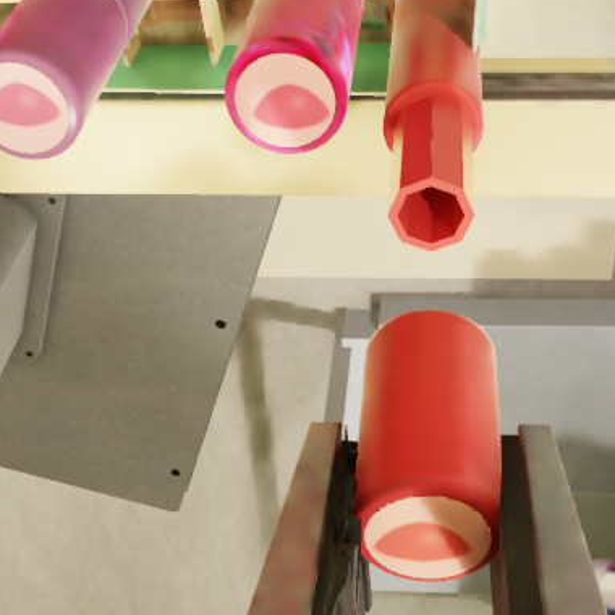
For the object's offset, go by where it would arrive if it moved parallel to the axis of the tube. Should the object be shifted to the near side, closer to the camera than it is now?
Yes
